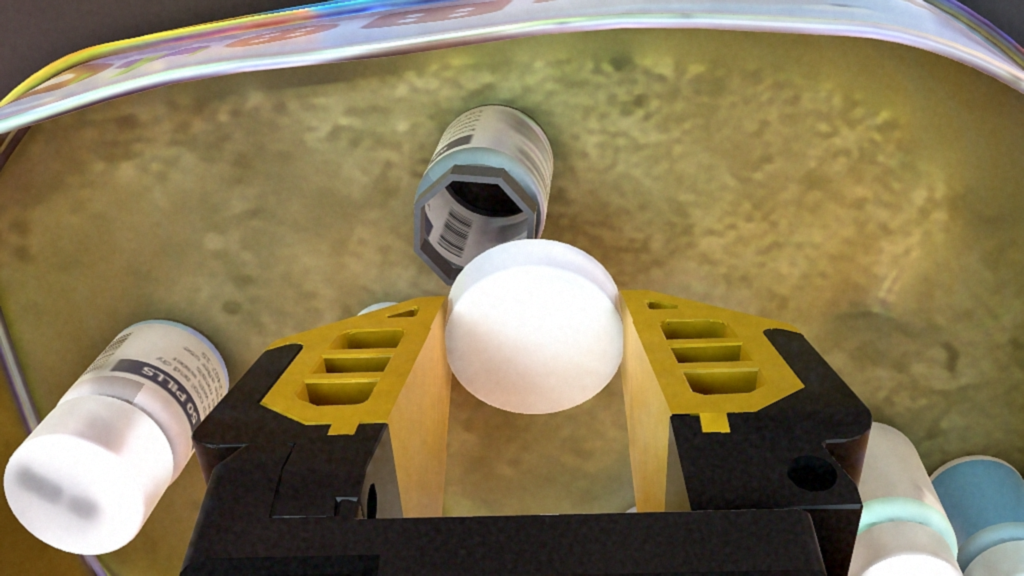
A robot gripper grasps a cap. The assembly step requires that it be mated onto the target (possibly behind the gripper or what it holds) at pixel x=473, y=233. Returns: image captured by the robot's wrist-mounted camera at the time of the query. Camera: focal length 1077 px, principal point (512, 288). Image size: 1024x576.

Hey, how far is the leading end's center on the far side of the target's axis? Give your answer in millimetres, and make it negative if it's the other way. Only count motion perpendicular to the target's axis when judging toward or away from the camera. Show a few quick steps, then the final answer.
Leading end at (534, 312), target at (473, 233)
Gap along the axis ≈ 30.0 mm
Pushed straight on, it lands at (542, 251)
Its miss has a component of 2.5 px further from the camera
Scale that way ≈ 4.29 px/mm
Offset = 2.5 / 4.29 = 0.6 mm
Answer: 0.6

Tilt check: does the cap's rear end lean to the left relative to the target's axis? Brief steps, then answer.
Leading end at (534, 312)
10 mm back along its center line: (534, 343)
If it were straight, that would be at (530, 336)
The difference has a component of 5.5 px to the right
At about 5.5 px/mm, that's 5.5 / 5.5 = 1.0 mm
Its rear end leans asin(1.0 / 10) = 6° that way, so its leading end points to the left
Answer: No

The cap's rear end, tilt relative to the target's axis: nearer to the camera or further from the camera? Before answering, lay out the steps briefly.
Leading end at (534, 312)
10 mm back along its center line: (534, 343)
If it were straight, that would be at (530, 336)
The difference has a component of 6.3 px further from the camera
At about 4.88 px/mm, that's 6.3 / 4.88 = 1.3 mm
Its rear end leans asin(1.3 / 10) = 7° that way, so its leading end points nearer to the camera
Answer: Further

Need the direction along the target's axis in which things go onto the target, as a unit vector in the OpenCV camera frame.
[0.08, -0.42, 0.90]

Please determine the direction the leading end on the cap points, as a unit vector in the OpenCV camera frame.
[0.01, -0.55, 0.84]
